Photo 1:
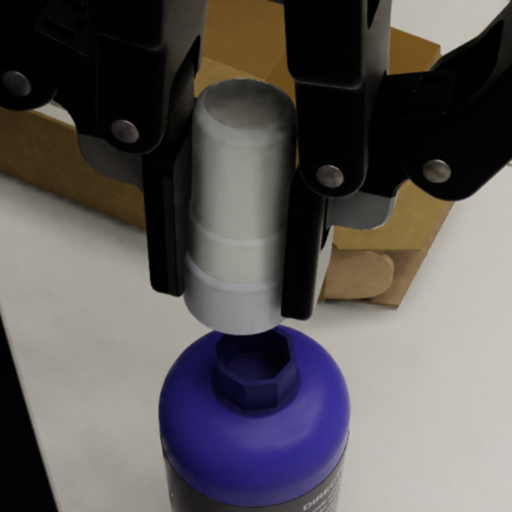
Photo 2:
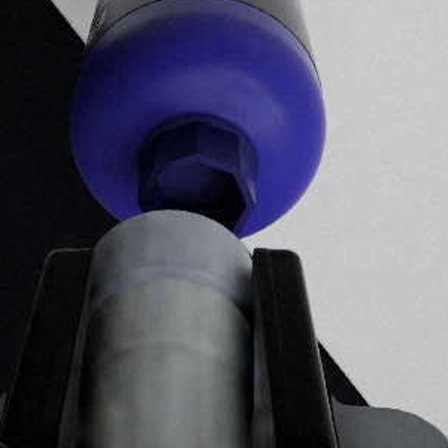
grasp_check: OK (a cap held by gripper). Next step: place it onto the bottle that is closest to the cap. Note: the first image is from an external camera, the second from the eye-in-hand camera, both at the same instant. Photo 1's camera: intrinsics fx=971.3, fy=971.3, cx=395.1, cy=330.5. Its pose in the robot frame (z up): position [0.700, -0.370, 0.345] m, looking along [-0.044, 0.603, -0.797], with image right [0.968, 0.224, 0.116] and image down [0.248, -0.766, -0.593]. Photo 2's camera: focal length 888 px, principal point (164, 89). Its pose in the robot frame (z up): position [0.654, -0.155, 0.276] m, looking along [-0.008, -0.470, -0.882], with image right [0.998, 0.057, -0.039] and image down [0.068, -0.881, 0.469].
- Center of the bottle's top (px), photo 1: (256, 352)
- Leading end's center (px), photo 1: (240, 293)
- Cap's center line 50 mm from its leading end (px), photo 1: (245, 109)
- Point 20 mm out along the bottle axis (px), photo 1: (256, 300)
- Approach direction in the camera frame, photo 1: [-0.12, 0.59, 0.80]
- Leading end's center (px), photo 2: (170, 280)
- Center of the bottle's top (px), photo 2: (196, 203)
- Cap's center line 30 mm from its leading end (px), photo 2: (164, 434)
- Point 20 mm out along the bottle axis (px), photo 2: (195, 281)
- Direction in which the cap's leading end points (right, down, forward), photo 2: [0.03, -0.40, 0.92]
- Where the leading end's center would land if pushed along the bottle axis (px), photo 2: (174, 200)
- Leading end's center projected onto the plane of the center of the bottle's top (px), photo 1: (241, 347)

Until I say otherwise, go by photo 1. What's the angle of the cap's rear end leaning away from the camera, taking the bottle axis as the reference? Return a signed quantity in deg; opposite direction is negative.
4

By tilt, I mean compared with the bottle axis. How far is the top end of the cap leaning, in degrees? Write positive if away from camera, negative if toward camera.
+4°

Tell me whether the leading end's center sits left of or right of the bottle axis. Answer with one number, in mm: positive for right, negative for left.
-3

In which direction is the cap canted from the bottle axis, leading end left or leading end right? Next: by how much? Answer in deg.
Left, 2°

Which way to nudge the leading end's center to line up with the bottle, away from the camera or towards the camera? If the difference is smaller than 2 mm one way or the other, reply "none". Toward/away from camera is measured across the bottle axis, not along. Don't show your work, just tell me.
none

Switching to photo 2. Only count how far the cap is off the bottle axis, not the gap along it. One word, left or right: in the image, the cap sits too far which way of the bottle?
left

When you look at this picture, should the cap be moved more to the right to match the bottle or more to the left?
right

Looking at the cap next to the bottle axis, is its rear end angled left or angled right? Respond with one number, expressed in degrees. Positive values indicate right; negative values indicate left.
0

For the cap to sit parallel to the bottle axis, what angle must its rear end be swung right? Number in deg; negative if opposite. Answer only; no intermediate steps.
0
